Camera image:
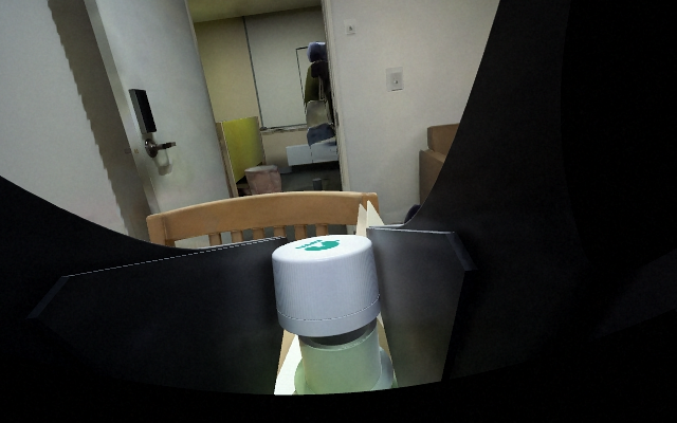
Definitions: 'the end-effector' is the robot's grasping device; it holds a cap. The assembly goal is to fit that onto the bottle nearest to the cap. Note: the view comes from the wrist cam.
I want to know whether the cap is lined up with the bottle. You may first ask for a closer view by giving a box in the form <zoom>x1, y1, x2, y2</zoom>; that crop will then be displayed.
<zoom>230, 170, 440, 380</zoom>
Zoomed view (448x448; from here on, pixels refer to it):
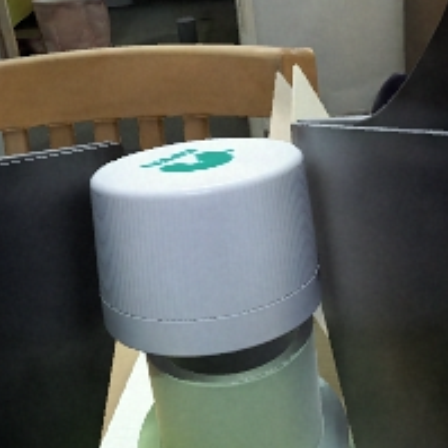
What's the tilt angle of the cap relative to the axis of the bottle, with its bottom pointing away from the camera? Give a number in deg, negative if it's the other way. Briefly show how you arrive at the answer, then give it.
If it were straight, the cap would be seen about 55° from end-on
It's seen about 66° from end-on
Its tail end leans 66 - 55 = 11° away from the camera, so its bottom points towards the camera
Final answer: -11
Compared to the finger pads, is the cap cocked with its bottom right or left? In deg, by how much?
0 deg
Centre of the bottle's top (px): [227, 322]
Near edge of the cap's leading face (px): [221, 355]
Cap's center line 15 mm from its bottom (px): [201, 198]
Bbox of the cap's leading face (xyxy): [104, 258, 322, 357]
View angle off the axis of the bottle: 53 deg
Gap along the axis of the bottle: 5.1 mm
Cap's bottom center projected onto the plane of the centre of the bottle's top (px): [218, 330]
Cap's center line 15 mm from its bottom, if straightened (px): [200, 207]
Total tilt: 11 deg
